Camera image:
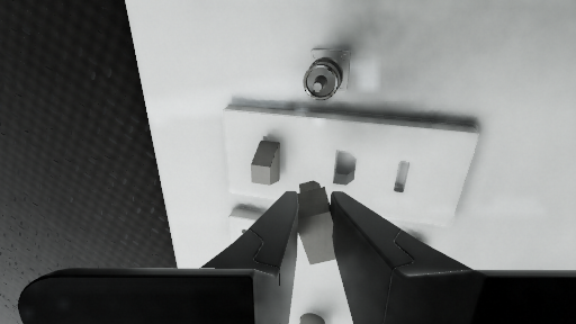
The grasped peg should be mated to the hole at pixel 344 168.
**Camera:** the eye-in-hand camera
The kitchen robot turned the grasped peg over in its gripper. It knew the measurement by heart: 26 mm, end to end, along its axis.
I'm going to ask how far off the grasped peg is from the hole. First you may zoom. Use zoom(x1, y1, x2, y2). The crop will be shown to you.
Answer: zoom(240, 140, 370, 270)
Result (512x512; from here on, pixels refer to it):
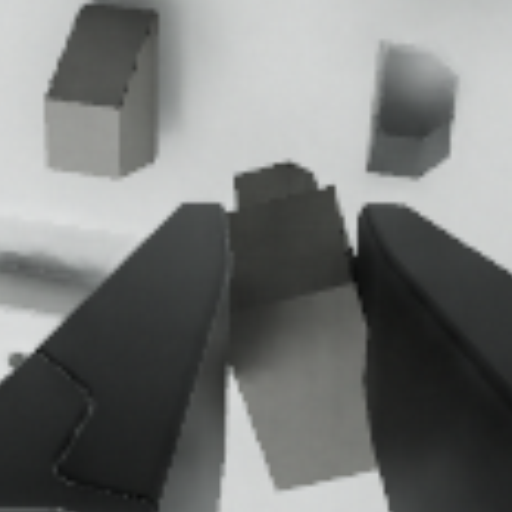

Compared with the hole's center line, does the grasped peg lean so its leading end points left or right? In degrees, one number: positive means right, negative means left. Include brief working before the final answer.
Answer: Leading end at x=291, y=229
20 mm back along its center line: x=307, y=350
If it were straight, that would be at x=254, y=345
The difference has a component of 52.3 px right
At about 10.92 px/mm, that's 52.3 / 10.92 = 4.8 mm
Its rear end leans asin(4.8 / 20) = 14° that way, so its leading end points left
=> -14

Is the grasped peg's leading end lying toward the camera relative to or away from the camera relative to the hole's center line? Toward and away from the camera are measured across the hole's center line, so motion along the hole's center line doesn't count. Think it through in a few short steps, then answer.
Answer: Leading end at x=291, y=229, hole at x=413, y=113
Gap along the axis ≈ 27.8 mm
Pushed straight in, it lands at x=327, y=111
Its miss has a component of 18.7 px away from the camera
Scale that way ≈ 7.04 px/mm
Offset = 18.7 / 7.04 = 2.7 mm
=> away

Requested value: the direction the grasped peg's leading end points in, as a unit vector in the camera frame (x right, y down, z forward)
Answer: [0.00, -0.45, 0.89]

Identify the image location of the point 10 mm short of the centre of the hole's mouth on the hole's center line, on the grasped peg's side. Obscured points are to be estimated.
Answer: x=406, y=151

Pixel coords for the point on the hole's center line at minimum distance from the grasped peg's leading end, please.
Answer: x=392, y=233
